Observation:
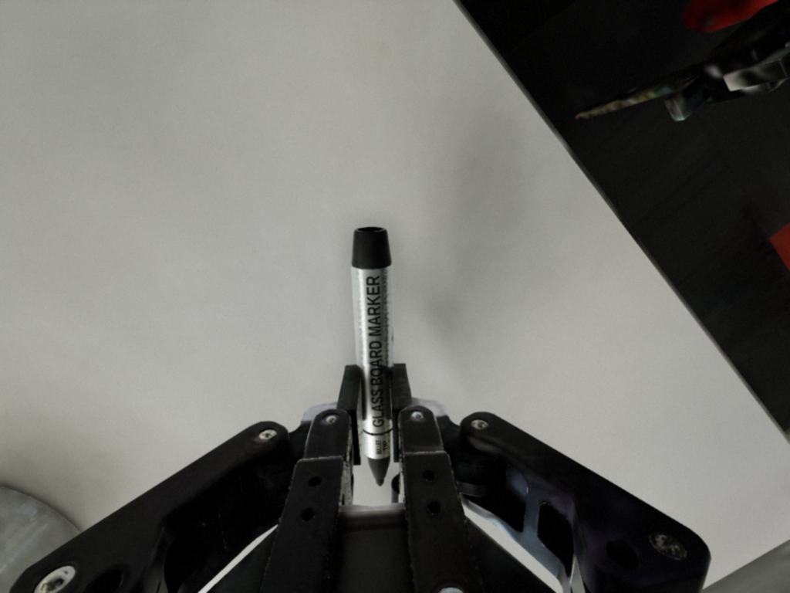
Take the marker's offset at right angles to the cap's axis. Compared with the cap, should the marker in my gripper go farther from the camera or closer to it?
It should go farther from the camera.
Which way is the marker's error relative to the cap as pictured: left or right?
Left
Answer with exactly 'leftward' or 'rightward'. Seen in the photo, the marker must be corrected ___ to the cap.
rightward
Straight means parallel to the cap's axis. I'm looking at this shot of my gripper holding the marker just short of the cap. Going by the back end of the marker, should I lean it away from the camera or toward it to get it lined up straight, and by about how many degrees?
Away from the camera, 3°
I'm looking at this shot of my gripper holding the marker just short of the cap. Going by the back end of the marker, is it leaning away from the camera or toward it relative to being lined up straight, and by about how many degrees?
Toward the camera, 3°
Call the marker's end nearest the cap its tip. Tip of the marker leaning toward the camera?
No
